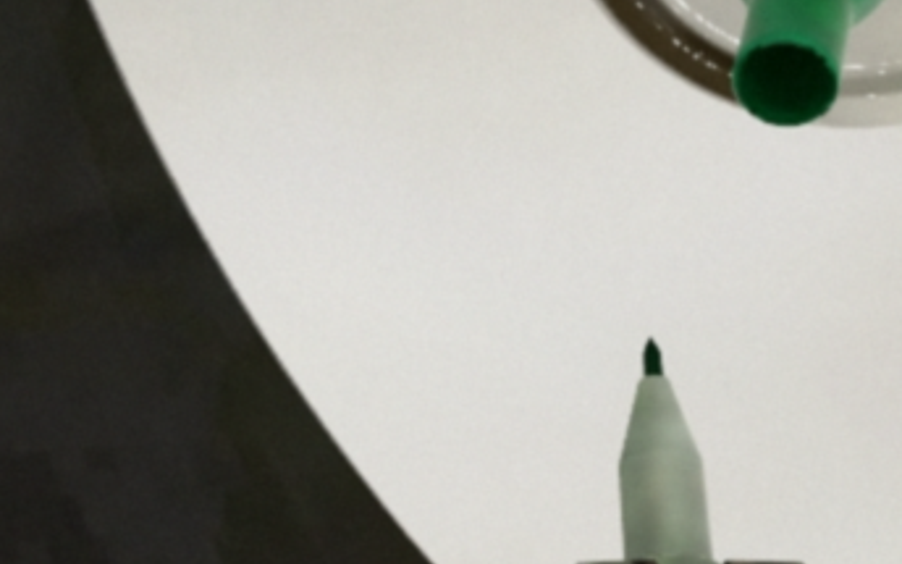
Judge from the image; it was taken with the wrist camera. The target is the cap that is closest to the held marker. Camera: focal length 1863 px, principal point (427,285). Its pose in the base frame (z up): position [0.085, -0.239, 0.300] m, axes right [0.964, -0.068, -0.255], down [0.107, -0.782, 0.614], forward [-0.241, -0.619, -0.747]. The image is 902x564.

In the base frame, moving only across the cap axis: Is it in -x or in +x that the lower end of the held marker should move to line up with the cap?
+x
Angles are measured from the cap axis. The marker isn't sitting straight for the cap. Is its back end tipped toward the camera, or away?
Away
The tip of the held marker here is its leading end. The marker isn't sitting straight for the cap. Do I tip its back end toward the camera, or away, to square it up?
Toward
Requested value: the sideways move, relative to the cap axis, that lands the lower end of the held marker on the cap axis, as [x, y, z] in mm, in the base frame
[10.5, 19.5, 0.0]
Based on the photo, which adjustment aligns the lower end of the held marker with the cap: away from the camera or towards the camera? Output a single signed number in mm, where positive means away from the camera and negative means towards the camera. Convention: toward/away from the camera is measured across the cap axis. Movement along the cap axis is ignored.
-21
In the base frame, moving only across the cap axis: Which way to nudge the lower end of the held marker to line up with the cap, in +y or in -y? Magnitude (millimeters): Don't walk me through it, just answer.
+y, 20 mm
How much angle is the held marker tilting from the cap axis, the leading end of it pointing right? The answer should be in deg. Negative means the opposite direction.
-17
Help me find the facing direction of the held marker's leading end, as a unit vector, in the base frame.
[-0.23, 0.43, -0.88]
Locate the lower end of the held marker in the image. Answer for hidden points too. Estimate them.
(650,334)
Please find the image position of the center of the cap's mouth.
(784,83)
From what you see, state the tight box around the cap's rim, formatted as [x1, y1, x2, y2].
[738, 43, 832, 122]
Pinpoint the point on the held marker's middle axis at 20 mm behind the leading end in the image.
(665,523)
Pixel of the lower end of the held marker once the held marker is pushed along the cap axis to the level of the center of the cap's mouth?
(677,228)
